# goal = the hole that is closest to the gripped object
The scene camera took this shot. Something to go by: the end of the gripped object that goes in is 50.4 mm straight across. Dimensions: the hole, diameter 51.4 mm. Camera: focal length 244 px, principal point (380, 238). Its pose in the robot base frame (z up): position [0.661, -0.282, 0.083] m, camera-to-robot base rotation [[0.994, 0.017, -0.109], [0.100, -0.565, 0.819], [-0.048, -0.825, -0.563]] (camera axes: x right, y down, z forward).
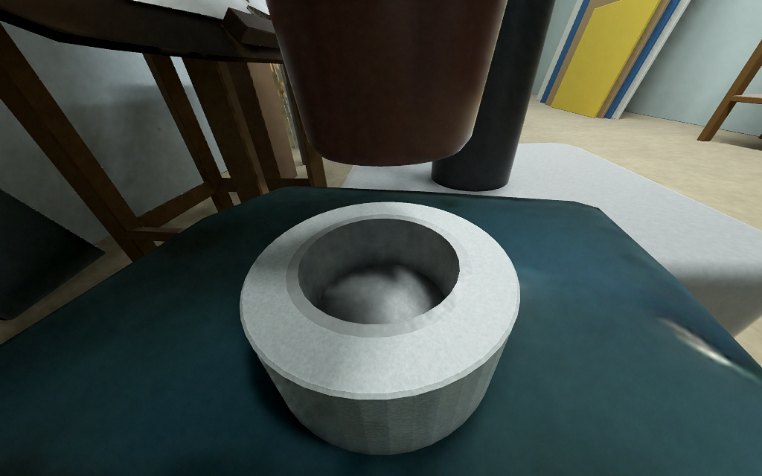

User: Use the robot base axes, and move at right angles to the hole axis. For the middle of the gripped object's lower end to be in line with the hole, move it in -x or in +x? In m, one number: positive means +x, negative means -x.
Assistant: -0.0035
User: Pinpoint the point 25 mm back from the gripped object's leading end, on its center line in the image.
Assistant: (386, 36)
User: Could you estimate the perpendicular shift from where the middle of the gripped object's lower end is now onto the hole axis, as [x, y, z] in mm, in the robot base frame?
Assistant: [-3.5, -13.6, 0.0]
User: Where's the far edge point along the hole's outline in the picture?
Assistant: (378, 218)
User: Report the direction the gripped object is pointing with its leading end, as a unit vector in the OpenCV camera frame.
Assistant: [0.04, 0.83, 0.56]
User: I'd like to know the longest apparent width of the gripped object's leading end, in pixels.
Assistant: 151 px
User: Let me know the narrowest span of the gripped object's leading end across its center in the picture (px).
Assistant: 38 px
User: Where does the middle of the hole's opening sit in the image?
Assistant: (378, 257)
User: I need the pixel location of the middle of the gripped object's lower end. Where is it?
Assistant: (388, 144)
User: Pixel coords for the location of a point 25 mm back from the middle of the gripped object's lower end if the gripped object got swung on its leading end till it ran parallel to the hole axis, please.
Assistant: (385, 36)
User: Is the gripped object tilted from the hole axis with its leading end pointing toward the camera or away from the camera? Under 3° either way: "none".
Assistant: none
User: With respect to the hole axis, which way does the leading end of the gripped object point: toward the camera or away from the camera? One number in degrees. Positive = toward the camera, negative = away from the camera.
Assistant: 0
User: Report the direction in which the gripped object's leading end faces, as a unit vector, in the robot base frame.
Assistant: [-0.01, -0.01, -1.00]
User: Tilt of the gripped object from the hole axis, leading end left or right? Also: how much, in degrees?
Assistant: left, 1°
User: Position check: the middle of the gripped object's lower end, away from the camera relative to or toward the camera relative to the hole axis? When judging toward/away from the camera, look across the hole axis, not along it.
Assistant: away
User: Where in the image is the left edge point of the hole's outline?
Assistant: (300, 261)
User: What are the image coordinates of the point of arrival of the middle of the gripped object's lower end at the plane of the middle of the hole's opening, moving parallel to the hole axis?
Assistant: (391, 234)
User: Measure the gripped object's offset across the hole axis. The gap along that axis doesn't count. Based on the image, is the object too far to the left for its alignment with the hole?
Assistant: No
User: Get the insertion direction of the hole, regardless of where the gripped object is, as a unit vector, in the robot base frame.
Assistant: [0.00, 0.00, -1.00]
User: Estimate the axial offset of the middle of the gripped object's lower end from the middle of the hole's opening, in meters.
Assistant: 0.0325 m
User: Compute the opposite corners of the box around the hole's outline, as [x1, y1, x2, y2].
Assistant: [298, 218, 459, 324]
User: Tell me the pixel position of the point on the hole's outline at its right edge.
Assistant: (456, 253)
